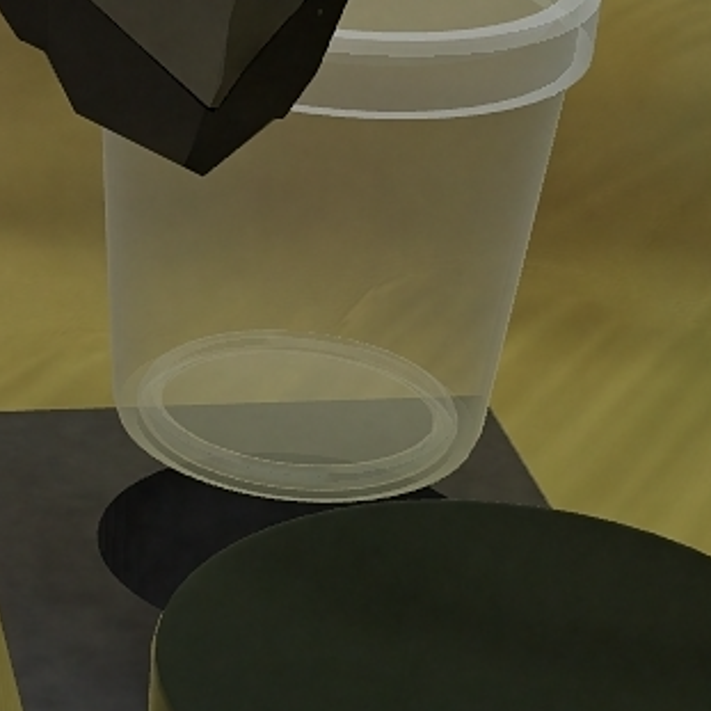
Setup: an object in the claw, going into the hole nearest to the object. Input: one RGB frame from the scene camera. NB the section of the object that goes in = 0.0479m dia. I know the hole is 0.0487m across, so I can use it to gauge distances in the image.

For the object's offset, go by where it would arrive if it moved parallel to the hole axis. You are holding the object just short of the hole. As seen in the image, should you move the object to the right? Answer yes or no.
Yes
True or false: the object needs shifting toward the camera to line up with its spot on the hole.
False
